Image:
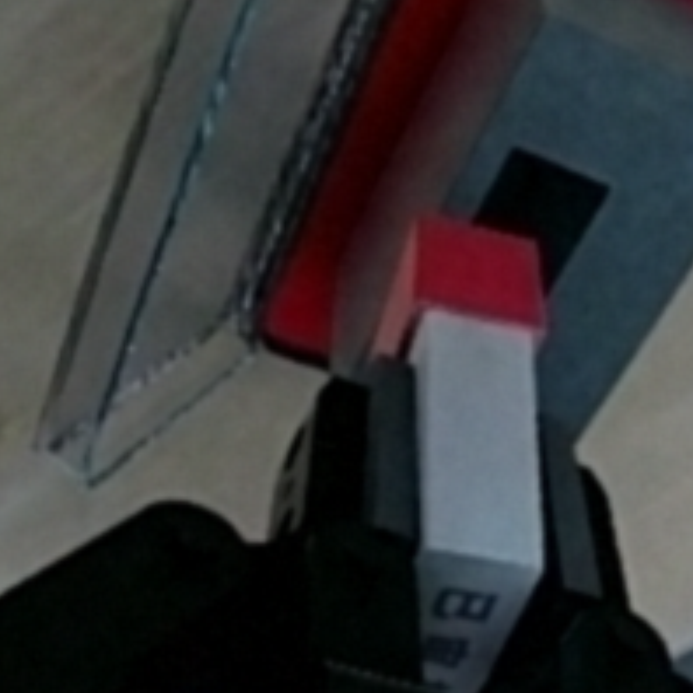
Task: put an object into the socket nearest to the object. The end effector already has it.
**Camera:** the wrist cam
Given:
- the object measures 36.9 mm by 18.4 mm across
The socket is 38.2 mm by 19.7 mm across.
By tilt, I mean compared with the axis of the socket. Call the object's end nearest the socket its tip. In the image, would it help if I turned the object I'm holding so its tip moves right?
No

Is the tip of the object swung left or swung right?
It's swung right.

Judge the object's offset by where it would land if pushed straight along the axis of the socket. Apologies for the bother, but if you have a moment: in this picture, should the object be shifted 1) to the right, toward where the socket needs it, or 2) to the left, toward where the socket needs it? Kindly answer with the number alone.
1

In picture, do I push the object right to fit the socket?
Yes

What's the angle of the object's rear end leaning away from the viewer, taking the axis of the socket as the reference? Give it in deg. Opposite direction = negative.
3

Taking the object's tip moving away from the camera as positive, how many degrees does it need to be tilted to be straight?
3°

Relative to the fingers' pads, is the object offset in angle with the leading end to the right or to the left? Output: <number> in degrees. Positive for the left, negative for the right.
1

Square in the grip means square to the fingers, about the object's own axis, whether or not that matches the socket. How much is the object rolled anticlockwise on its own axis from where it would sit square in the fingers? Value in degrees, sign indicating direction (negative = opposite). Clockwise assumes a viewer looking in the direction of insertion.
9

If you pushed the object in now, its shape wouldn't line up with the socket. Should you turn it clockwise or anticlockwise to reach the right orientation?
Turn it clockwise.

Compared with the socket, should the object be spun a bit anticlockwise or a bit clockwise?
clockwise

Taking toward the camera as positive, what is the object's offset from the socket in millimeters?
9.2 mm

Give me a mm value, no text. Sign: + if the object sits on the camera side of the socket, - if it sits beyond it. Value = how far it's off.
9.2

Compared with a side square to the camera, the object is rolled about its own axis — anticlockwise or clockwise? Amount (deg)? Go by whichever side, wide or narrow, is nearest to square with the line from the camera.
16° clockwise
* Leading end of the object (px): x=442, y=323
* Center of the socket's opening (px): x=513, y=253
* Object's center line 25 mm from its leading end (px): x=442, y=431
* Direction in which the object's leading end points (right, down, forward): [0.02, -0.50, 0.86]
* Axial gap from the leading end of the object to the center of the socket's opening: 33.9 mm
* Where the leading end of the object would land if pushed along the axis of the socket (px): x=435, y=217
